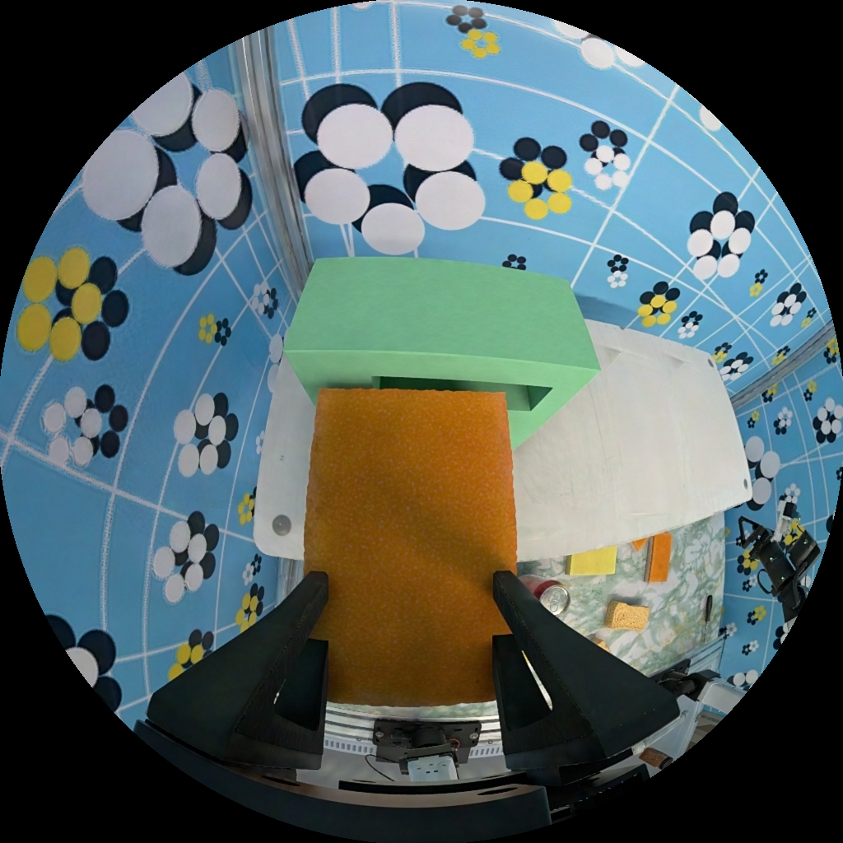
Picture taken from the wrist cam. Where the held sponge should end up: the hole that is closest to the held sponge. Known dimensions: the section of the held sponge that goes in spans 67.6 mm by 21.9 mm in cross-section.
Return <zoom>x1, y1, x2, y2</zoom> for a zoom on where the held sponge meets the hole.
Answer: <zoom>160, 240, 670, 750</zoom>
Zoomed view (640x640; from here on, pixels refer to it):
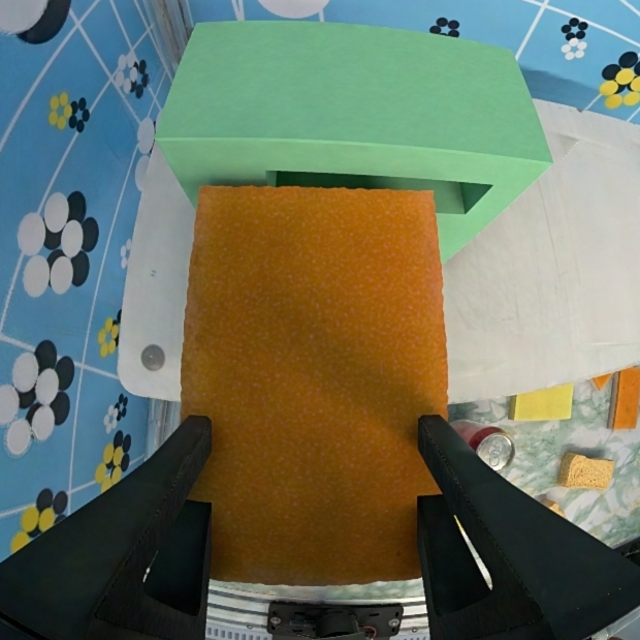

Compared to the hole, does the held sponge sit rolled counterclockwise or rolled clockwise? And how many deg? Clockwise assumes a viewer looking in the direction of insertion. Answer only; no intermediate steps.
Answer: counterclockwise, 1°

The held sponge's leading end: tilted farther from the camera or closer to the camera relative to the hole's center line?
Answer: closer
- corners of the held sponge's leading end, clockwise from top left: (199, 184), (433, 189), (414, 215), (217, 211)
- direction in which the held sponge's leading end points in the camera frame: [0.00, -0.95, 0.32]
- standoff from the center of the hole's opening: 2.6 mm
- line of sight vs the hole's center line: 62°
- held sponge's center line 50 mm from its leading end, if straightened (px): (311, 371)

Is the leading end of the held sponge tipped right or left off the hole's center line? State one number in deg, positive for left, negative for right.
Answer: 0

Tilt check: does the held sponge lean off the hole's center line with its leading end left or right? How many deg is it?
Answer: 0°
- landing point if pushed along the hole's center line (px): (316, 192)
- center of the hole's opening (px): (379, 194)
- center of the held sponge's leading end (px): (316, 200)
